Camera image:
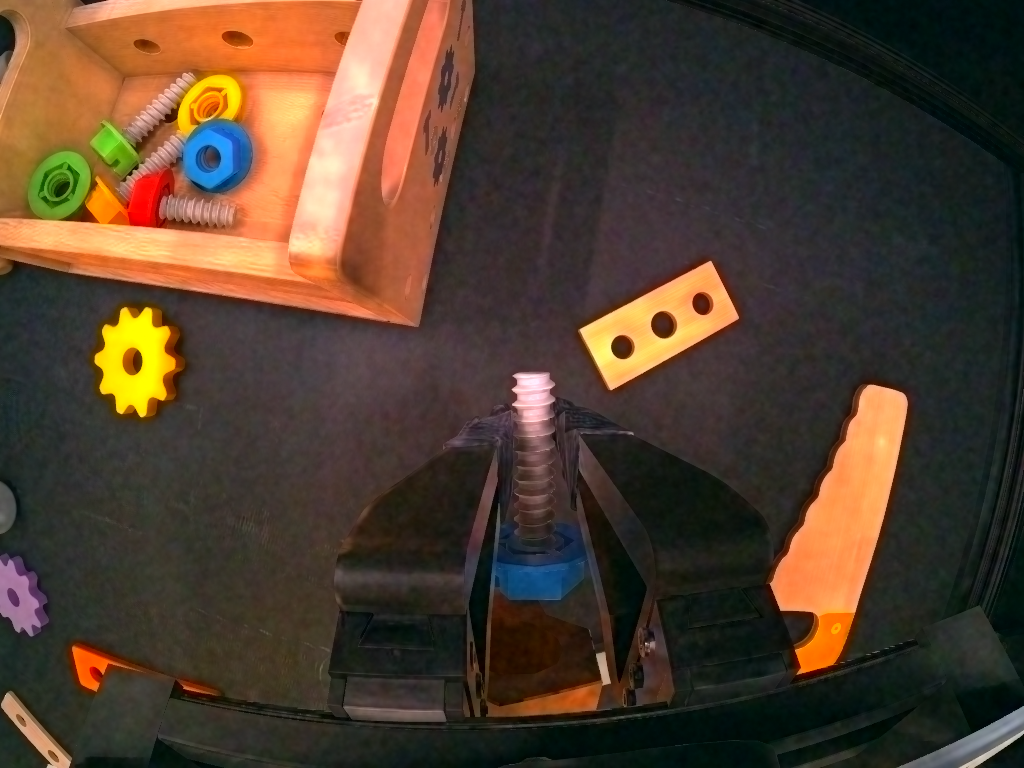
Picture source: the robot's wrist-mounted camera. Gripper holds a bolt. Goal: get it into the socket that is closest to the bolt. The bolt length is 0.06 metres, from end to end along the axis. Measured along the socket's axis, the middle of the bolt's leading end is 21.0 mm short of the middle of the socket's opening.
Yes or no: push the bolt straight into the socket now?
No. Tilt the bolt's back end 8.5° right and 4.1° away from the camera, pivoting on its leading end. Move the bolt 6.1 mm left and 1.9 mm towards the camera. Then guide it straight in.
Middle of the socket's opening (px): x=503, y=643
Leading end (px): x=535, y=581
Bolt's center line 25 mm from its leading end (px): x=534, y=500
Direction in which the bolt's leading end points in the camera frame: [0.02, 1.00, 0.09]
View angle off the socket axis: 60.6°
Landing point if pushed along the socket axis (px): x=524, y=643
